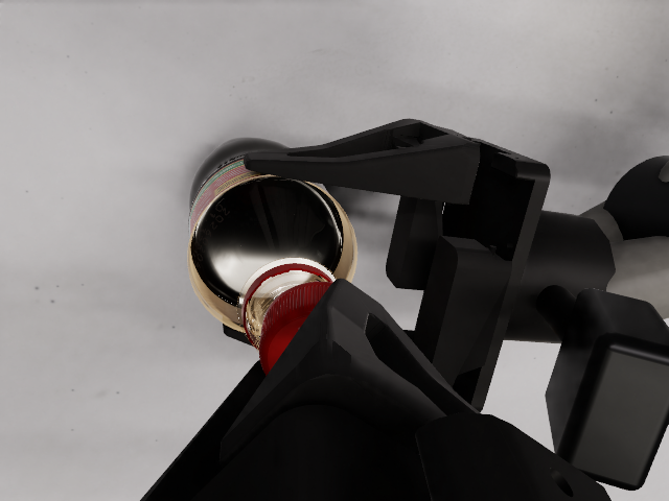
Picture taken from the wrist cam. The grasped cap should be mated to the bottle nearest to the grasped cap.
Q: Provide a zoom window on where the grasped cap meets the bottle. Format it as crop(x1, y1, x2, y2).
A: crop(170, 210, 400, 440)
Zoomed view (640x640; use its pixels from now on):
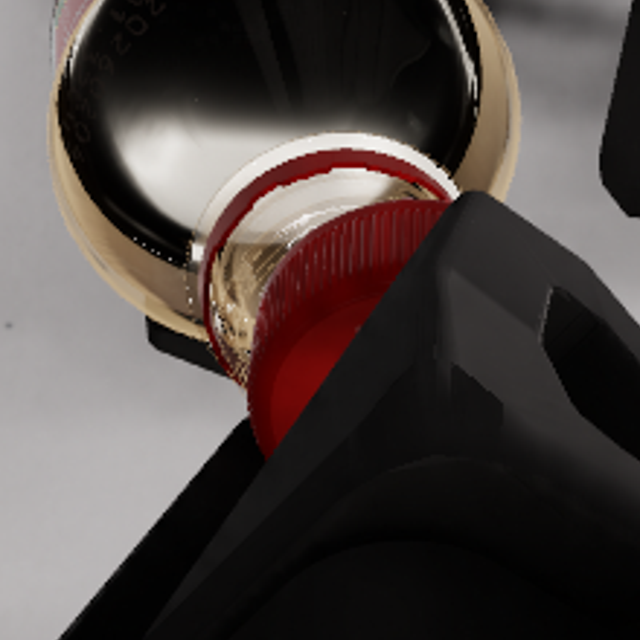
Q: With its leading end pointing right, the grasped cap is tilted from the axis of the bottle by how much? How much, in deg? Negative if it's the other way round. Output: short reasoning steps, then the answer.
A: Leading end at (415, 333)
10 mm back along its center line: (415, 397)
If it were straight, that would be at (436, 386)
The difference has a component of 23.9 px left
At about 11.37 px/mm, that's 23.9 / 11.37 = 2.1 mm
Its tail end leans asin(2.1 / 10) = 12° that way, so its leading end points right
So: 12
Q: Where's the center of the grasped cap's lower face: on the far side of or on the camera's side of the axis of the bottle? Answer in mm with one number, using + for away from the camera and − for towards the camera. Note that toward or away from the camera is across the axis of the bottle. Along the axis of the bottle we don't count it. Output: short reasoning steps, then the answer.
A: Leading end at (415, 333), bottle at (361, 344)
Gap along the axis ≈ 9.7 mm
Pushed straight on, it lands at (397, 288)
Its miss has a component of 40.0 px towards the camera
Scale that way ≈ 8.81 px/mm
Offset = 40.0 / 8.81 = 4.5 mm
So: -4.5
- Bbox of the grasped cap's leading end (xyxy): [256, 195, 574, 461]
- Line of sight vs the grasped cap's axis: 34°
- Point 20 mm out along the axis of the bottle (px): (397, 450)
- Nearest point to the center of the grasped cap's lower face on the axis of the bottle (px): (377, 392)
